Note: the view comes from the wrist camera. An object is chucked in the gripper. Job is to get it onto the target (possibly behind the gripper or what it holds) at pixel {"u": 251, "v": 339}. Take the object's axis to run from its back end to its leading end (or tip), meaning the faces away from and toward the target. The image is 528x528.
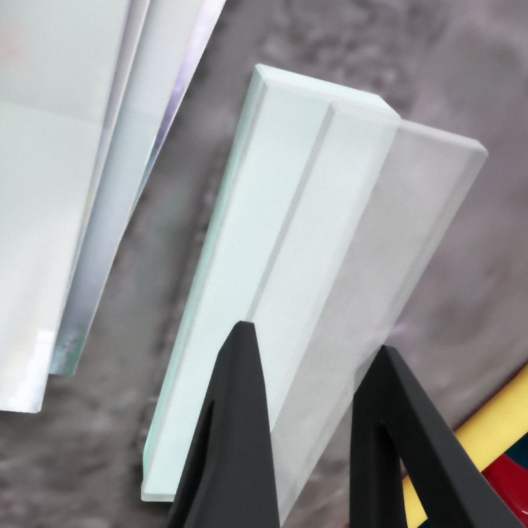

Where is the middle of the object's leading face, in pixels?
(295,361)
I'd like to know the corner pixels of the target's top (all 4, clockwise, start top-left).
(267,82), (404,117), (240,504), (139,502)
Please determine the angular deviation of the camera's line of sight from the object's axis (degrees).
46.5°
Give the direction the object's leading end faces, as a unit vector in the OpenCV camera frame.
[-0.13, -0.54, 0.83]
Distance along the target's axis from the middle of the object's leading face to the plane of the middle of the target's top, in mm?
10.5 mm
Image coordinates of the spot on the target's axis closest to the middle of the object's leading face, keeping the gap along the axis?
(258,371)
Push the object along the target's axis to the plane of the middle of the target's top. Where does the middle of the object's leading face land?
(285,329)
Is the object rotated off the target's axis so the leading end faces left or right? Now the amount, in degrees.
Right, 4.2°
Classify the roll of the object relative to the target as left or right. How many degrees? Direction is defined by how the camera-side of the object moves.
Right, 0.6°
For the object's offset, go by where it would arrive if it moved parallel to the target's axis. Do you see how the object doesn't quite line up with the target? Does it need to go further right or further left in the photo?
It needs to go further left.
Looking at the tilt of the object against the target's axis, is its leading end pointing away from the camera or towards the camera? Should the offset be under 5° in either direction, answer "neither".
neither
